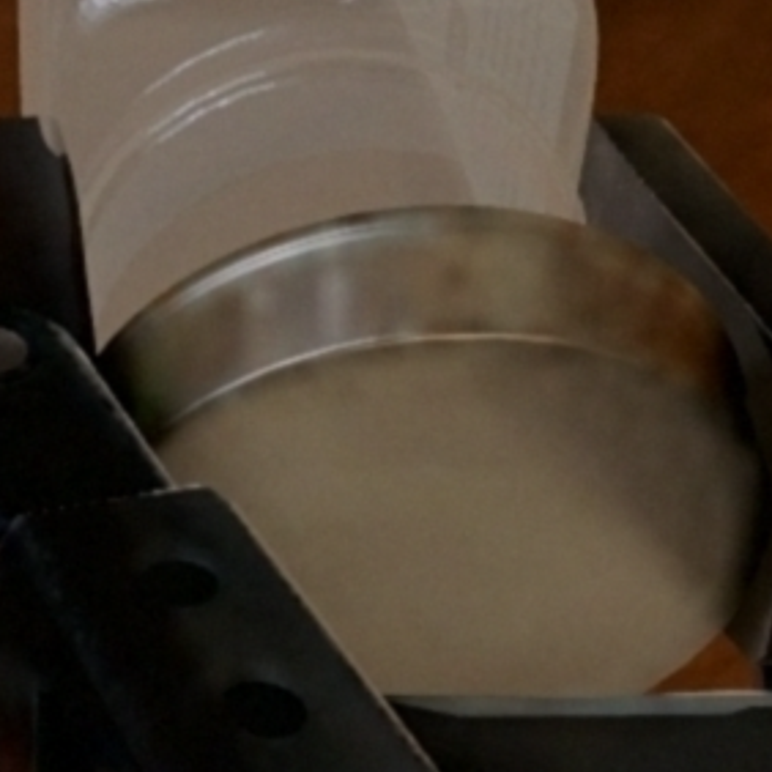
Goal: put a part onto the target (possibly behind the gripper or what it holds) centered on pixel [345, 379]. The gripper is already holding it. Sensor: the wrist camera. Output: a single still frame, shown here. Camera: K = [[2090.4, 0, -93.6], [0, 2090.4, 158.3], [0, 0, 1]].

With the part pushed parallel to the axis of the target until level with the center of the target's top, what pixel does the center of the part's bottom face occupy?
[375, 392]
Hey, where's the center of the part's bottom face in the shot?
[392, 446]
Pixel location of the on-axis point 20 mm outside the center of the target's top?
[402, 569]
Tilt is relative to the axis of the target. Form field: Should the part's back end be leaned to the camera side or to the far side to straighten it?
The back end should be leaned 11° to the camera side.
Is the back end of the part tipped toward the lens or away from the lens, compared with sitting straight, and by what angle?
Away from the lens, 11°
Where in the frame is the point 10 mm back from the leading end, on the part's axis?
[417, 566]
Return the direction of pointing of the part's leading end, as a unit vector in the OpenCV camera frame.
[0.01, -0.66, 0.75]
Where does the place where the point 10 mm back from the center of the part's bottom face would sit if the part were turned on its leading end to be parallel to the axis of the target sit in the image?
[422, 542]
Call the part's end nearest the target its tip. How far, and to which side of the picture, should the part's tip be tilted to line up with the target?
4° to the left
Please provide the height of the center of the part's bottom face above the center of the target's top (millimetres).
6
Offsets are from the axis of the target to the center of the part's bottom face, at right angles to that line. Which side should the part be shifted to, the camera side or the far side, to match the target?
The camera side, 2 mm.
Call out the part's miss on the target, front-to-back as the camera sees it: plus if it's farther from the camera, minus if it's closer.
+2 mm
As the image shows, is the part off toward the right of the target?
Yes
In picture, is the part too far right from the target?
Yes
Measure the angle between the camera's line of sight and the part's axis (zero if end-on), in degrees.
50
